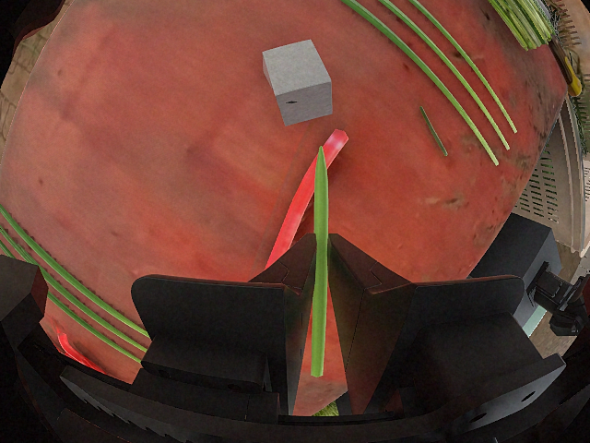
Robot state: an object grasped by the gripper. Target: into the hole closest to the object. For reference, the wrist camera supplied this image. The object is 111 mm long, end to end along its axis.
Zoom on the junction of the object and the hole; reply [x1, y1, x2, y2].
[240, 50, 390, 200]
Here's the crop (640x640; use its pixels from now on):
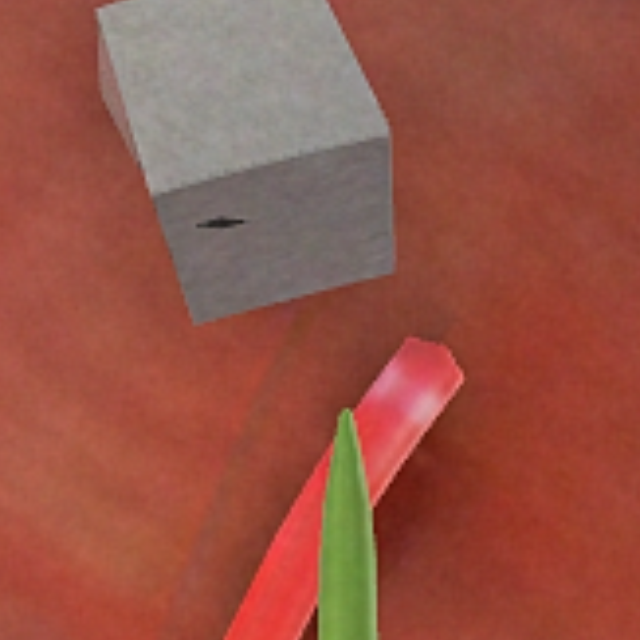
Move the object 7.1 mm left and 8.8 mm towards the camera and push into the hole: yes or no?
No. Tilt the object's back end 15° right, pivoting on its leading end. Then make that move, and push it straight in.
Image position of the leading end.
(346, 409)
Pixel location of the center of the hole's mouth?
(221, 223)
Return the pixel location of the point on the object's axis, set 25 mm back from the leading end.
(347, 609)
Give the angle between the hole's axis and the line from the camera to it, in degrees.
50°
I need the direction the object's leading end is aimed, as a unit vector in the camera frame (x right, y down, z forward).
[0.03, -0.98, 0.20]
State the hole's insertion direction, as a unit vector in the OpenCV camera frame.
[-0.24, -0.94, 0.24]
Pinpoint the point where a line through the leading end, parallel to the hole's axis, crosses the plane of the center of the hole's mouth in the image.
(289, 246)
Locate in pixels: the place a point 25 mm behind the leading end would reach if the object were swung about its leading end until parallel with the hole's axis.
(408, 600)
